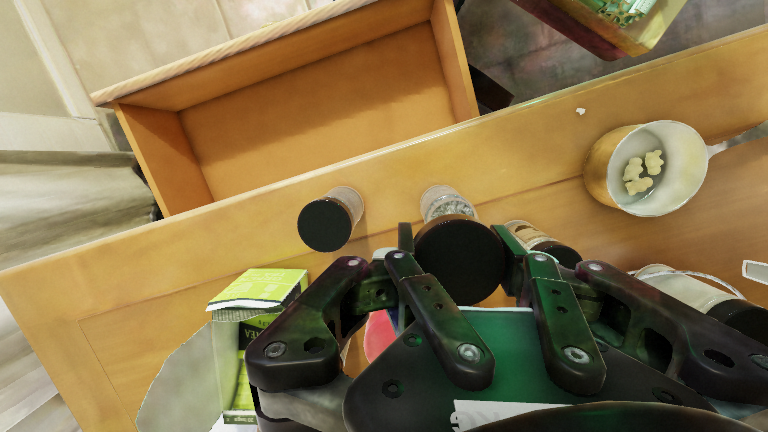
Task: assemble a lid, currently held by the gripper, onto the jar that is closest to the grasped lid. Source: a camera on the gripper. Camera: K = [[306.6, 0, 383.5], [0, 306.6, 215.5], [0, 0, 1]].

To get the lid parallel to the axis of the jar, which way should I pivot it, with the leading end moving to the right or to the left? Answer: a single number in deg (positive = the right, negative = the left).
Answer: 0.7
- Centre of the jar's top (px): (451, 220)

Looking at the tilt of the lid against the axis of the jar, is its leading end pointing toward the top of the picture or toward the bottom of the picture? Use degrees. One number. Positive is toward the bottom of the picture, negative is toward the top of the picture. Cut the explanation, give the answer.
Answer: -0.6
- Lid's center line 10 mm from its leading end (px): (457, 263)

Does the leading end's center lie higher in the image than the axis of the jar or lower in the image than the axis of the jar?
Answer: Higher

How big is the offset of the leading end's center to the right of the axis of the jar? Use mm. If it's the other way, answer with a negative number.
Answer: -15

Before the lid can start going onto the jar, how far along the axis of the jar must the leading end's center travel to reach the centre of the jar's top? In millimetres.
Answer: Hard to tell at this size: probably 96 to 123 mm. A closer look would help.
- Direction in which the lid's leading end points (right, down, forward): [0.04, -0.23, 0.97]
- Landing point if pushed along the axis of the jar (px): (432, 213)
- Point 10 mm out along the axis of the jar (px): (453, 223)
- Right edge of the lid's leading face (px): (497, 256)
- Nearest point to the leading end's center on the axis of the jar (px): (483, 267)
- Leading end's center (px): (453, 256)
